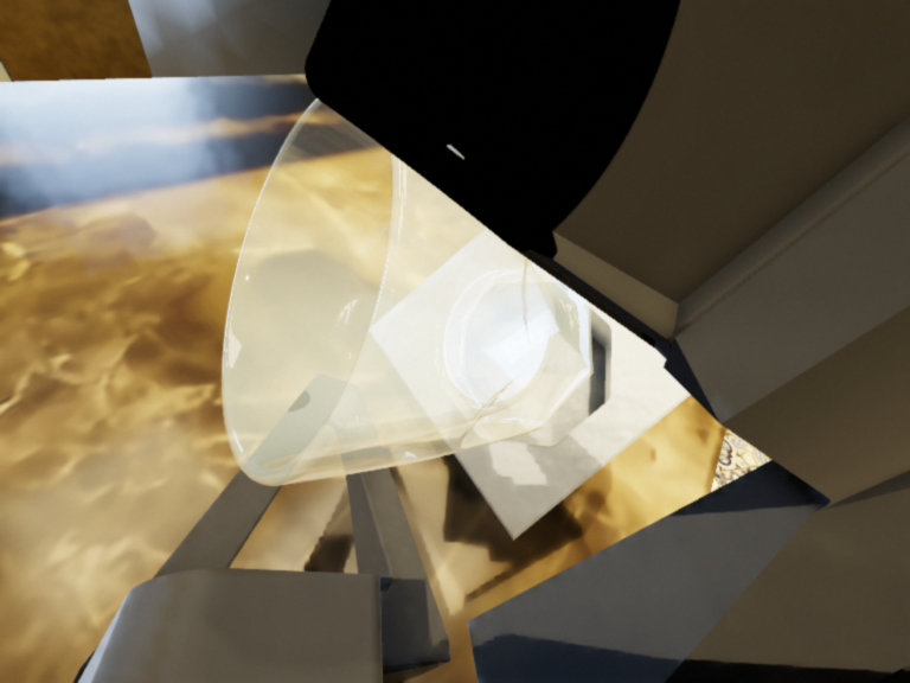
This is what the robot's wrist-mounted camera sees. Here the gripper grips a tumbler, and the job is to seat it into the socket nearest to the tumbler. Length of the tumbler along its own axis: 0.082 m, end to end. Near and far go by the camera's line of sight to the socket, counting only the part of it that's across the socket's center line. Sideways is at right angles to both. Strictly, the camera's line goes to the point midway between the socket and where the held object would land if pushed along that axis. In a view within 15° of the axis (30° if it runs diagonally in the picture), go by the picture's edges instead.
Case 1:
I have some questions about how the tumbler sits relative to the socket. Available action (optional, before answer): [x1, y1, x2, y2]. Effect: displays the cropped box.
[200, 60, 740, 600]
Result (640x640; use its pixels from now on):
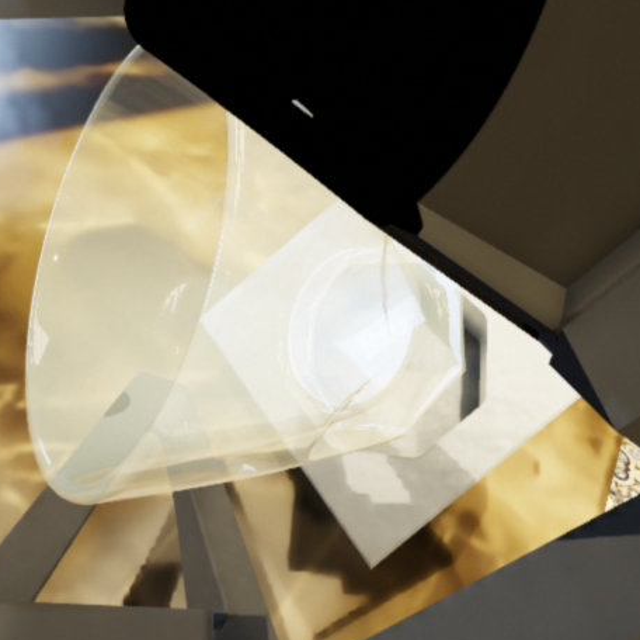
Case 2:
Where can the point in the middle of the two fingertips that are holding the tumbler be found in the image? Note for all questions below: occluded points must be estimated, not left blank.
(233,272)
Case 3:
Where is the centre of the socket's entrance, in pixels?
(381,352)
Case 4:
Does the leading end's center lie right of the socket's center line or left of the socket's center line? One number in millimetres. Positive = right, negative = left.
0
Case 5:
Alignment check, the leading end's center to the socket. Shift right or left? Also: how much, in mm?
0 mm
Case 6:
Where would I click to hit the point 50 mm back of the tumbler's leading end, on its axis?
(242,296)
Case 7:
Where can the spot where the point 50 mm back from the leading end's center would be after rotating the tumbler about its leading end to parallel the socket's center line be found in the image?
(335,258)
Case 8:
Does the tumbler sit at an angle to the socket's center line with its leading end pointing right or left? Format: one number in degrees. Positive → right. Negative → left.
+26
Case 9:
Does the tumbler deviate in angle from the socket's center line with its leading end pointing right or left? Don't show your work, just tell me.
Right
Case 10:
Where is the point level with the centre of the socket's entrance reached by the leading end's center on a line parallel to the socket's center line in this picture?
(382,352)
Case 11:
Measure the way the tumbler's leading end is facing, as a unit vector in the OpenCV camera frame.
[0.70, 0.17, 0.70]
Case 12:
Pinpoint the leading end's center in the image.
(373,334)
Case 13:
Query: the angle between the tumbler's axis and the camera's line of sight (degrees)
37°
